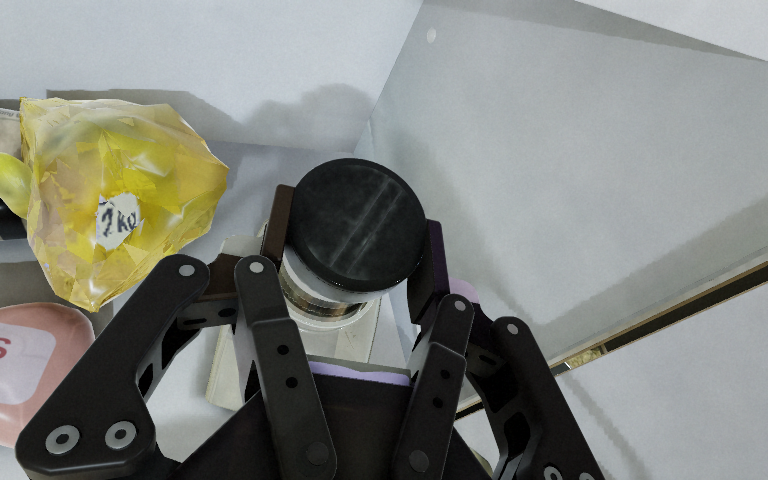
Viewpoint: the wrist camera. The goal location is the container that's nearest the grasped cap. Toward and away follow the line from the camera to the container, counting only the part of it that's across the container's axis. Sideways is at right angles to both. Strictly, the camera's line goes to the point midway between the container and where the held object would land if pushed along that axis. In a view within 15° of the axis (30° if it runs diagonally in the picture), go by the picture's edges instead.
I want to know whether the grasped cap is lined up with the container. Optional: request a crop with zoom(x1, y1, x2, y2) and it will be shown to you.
zoom(170, 110, 440, 380)
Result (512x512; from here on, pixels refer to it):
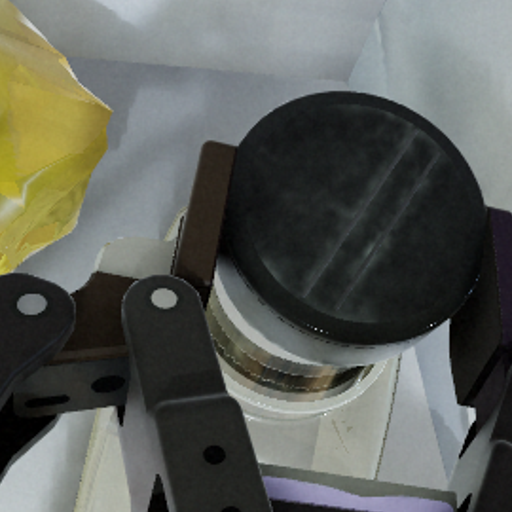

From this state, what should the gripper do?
Swing the grasped cap's top 12° to the far side, pivoting on its leading end. Move the grasped cap 2.3 mm left and 3.1 mm to the far side. Then guide it straight on.
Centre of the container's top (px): (309, 276)
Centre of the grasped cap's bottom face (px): (339, 243)
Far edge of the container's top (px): (348, 208)
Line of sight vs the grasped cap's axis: 25°
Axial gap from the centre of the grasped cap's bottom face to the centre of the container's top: 21.1 mm
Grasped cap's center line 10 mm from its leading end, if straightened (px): (353, 218)
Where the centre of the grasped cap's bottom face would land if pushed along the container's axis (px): (312, 290)
